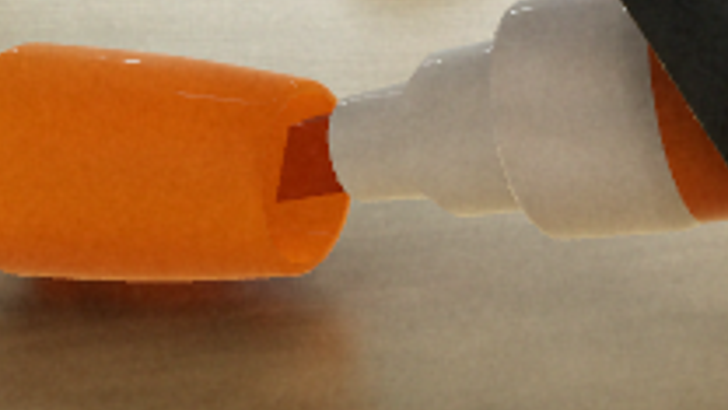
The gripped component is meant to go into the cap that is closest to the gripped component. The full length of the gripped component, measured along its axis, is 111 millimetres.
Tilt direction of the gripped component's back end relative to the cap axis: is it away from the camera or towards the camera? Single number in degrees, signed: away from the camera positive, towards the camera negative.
-3

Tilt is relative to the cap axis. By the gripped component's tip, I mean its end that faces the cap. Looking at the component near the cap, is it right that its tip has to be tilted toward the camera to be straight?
Yes

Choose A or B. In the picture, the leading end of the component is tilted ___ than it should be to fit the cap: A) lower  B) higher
A

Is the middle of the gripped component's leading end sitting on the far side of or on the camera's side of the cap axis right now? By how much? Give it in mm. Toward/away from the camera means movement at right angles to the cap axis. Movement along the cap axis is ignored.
camera's side, 8.4 mm

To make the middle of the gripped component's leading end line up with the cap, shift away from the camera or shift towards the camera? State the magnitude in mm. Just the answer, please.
away, 8.4 mm

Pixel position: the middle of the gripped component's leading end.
(282, 175)

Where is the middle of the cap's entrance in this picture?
(308, 177)

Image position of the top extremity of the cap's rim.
(315, 92)

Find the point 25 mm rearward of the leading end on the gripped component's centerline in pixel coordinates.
(626, 121)

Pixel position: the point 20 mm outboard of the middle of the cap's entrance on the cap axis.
(562, 193)

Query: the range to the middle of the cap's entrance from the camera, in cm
10.1 cm

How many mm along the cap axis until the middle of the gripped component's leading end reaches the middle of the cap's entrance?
2.7 mm

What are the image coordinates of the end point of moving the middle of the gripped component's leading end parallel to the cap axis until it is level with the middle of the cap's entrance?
(246, 173)

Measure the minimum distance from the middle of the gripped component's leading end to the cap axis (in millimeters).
8.4 mm
